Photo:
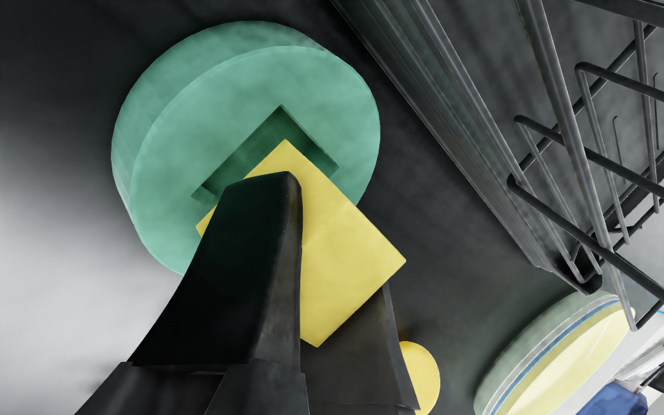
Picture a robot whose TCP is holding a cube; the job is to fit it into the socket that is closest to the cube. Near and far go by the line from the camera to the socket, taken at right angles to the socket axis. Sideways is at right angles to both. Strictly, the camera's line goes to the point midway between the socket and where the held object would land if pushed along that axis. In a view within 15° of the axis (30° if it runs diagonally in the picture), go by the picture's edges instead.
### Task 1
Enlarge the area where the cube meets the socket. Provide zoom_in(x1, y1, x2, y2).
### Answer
zoom_in(170, 90, 440, 360)
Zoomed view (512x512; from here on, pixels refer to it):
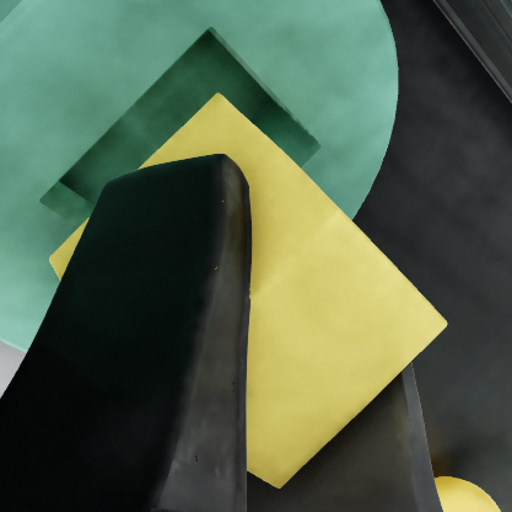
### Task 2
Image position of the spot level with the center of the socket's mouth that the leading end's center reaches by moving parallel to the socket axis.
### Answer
(177, 203)
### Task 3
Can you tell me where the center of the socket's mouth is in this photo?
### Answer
(192, 171)
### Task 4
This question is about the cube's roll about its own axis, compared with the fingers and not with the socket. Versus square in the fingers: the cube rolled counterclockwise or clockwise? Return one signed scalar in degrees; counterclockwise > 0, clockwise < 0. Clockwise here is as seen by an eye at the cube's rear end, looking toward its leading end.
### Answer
-4
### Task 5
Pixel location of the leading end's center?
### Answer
(198, 229)
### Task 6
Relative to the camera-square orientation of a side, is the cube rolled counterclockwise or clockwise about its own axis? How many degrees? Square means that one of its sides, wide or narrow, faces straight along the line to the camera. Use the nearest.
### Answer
counterclockwise, 8°
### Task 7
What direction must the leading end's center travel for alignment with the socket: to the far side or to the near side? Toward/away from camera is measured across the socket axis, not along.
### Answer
near side
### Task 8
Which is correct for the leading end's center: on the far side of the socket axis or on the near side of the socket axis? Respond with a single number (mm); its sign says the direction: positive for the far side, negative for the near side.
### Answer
3.4
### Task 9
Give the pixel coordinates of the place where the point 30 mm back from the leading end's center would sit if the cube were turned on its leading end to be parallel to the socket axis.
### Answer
(297, 353)
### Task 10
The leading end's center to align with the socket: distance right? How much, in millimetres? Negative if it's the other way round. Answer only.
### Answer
5.2
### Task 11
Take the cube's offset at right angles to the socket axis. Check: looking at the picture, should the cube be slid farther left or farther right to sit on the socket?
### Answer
Farther right
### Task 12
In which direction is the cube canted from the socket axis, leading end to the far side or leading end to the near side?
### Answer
far side
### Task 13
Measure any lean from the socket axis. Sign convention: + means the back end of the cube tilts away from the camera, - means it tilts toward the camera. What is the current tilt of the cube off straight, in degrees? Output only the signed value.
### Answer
-3
